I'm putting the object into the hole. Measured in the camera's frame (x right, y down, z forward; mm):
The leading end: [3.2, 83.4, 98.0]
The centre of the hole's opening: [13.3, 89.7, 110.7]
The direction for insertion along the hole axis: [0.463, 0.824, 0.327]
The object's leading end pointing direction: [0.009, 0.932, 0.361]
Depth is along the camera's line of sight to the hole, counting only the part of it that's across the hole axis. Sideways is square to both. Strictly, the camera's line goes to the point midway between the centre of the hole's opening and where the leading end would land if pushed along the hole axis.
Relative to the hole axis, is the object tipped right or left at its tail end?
right

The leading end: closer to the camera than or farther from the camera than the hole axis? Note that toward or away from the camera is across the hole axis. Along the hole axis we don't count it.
closer

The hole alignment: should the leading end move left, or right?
right
